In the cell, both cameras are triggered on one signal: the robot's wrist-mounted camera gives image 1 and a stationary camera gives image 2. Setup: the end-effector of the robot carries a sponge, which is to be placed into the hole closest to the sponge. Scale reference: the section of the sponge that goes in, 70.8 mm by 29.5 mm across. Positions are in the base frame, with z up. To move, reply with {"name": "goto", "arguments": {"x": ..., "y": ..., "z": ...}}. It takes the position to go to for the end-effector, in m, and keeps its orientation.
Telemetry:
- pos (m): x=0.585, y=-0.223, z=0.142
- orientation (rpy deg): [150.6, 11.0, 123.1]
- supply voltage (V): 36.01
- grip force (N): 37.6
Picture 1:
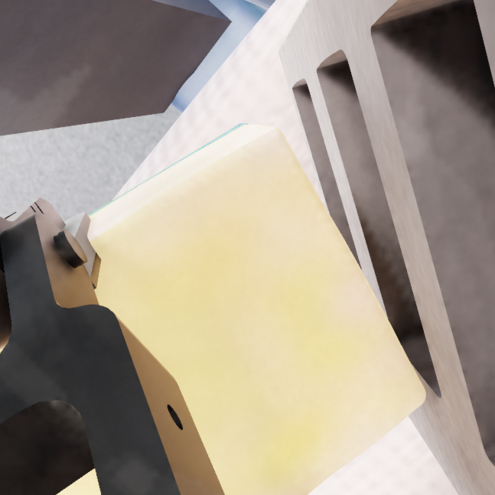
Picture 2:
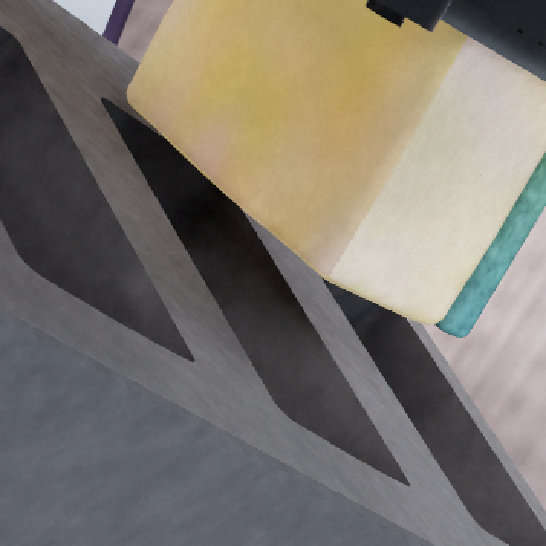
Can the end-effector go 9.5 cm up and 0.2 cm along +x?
{"name": "goto", "arguments": {"x": 0.587, "y": -0.223, "z": 0.237}}
